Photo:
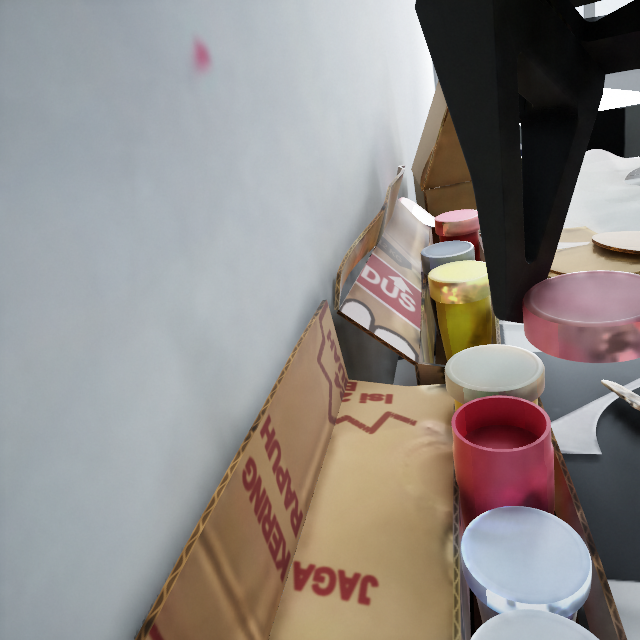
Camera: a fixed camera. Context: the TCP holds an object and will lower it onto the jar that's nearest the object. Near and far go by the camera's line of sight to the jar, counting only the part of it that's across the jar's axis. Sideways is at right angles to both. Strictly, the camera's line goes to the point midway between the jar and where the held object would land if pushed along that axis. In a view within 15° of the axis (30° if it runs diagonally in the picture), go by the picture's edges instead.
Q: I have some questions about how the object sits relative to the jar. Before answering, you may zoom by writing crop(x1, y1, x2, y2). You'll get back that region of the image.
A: crop(290, 230, 640, 580)
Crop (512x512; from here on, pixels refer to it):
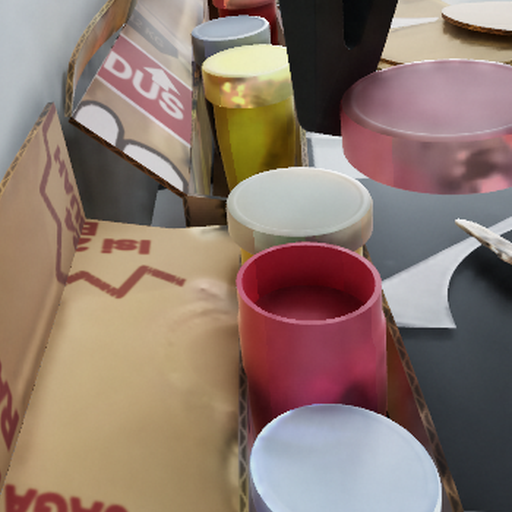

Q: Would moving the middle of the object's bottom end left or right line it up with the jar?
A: left

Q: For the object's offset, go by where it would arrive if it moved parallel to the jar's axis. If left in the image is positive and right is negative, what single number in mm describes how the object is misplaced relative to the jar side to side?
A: -22.2 mm

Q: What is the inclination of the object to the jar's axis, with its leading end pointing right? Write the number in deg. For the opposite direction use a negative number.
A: 0.7

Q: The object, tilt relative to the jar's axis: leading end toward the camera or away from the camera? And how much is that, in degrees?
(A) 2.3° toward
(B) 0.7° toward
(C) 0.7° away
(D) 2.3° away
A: D

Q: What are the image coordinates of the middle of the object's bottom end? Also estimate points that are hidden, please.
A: (443, 145)

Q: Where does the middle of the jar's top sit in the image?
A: (306, 280)

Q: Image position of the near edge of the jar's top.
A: (302, 324)

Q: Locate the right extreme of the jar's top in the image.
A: (382, 283)

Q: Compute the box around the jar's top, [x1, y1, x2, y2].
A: [236, 242, 381, 324]

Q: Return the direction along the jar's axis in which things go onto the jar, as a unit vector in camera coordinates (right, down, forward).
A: [0.20, 0.90, 0.39]

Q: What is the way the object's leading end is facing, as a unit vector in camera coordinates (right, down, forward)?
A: [0.22, 0.88, 0.41]

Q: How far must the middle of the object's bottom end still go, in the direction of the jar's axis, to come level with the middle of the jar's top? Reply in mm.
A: 25.1 mm

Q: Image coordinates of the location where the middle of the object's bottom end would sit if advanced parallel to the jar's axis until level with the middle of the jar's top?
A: (442, 274)
